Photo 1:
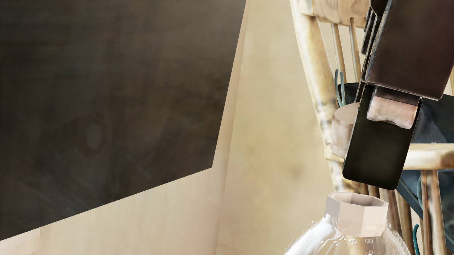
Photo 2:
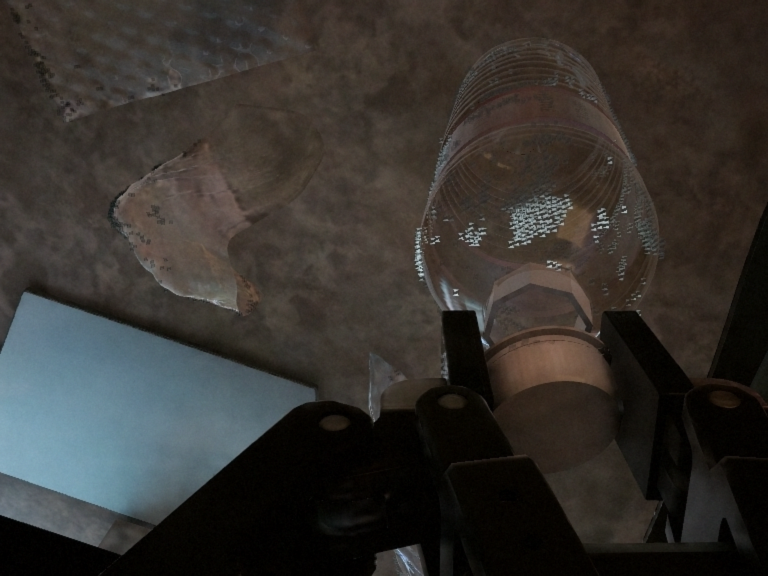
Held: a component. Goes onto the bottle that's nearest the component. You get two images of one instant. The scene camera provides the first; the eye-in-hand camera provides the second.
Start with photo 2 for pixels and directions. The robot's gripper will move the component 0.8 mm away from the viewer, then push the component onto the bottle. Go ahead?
No. Swing the component's rear end 11° to the left and 12° toward the viewer, pivoting on its leading end. Then make that move, and push it straight on.
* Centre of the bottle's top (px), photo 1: (357, 199)
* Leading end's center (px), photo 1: (368, 147)
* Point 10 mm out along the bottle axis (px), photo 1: (361, 174)
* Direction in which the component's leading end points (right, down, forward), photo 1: [0.08, 0.94, 0.34]
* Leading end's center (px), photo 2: (539, 379)
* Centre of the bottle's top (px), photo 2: (536, 331)
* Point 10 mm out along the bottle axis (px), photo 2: (537, 354)
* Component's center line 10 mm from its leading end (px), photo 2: (550, 415)
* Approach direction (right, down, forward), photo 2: [0.15, -0.45, 0.88]
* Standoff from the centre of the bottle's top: 21.3 mm
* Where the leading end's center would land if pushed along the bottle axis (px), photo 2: (538, 328)
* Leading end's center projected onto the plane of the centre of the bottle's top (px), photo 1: (360, 199)

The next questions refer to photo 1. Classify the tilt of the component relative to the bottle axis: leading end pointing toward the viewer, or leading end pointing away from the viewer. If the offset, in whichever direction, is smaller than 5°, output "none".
Away

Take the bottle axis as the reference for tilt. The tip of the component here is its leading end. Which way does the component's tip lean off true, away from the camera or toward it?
Away

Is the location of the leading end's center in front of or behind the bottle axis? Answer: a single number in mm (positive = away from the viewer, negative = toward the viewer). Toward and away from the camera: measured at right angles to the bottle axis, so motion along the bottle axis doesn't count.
-0.2

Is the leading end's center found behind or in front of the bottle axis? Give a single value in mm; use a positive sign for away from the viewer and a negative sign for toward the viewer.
-0.2
